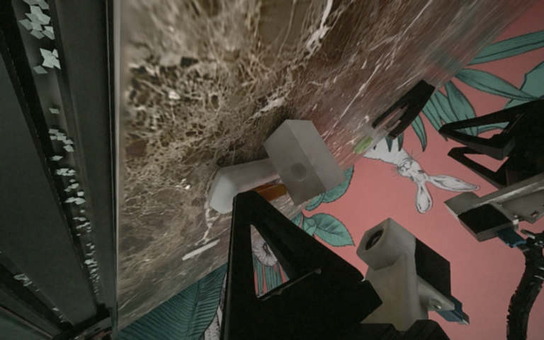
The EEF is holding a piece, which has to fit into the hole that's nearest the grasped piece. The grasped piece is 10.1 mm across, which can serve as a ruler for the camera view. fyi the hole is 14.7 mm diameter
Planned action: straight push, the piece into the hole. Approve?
No. Swing the piece's back end 14° towards the camera, pivoting on its leading end. Move the piece 8 mm up in the image and 18 mm towards the camera. Then push it straight in.
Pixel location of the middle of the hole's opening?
(298, 171)
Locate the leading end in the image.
(284, 188)
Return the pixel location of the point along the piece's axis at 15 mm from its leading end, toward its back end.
(269, 194)
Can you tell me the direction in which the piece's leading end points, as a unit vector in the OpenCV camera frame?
[0.81, -0.26, 0.52]
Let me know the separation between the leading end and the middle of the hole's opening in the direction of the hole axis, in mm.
2
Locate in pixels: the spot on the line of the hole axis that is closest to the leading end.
(296, 172)
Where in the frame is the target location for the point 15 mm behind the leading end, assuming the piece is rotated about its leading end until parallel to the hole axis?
(271, 193)
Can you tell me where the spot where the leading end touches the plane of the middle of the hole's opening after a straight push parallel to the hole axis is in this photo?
(285, 187)
